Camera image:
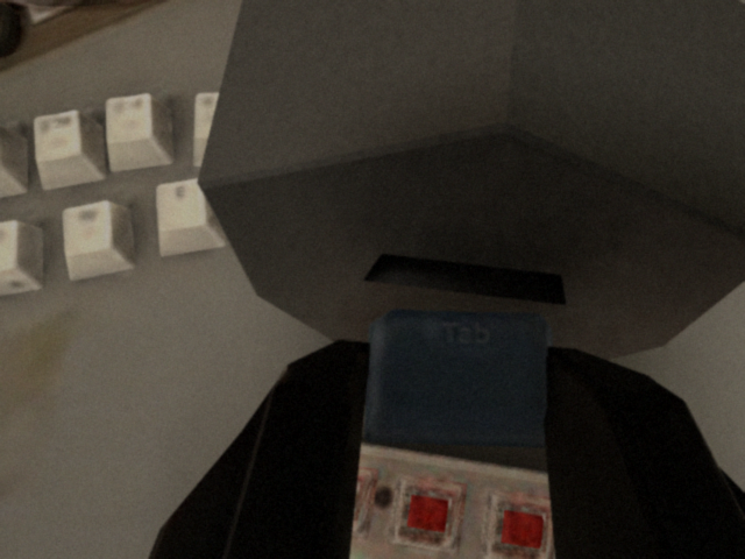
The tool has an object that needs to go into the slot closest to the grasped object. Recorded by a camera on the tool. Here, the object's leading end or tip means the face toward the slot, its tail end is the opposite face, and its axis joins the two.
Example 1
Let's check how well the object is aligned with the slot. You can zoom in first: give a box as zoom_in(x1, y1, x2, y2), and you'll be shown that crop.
zoom_in(260, 190, 600, 530)
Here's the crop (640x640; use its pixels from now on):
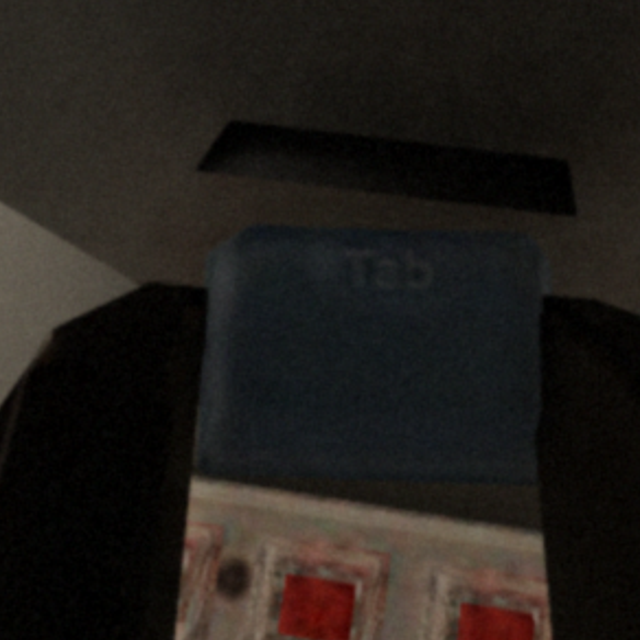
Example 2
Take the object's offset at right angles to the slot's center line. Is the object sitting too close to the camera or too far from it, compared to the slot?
Too far
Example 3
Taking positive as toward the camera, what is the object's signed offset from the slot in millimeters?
-6.5 mm
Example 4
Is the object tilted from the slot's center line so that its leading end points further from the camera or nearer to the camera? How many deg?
0 deg
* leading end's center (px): (382, 236)
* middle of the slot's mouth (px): (390, 168)
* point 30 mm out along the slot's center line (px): (347, 582)
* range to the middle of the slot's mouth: 10.6 cm
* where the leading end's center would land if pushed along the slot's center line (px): (386, 197)
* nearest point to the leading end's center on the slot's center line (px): (386, 208)
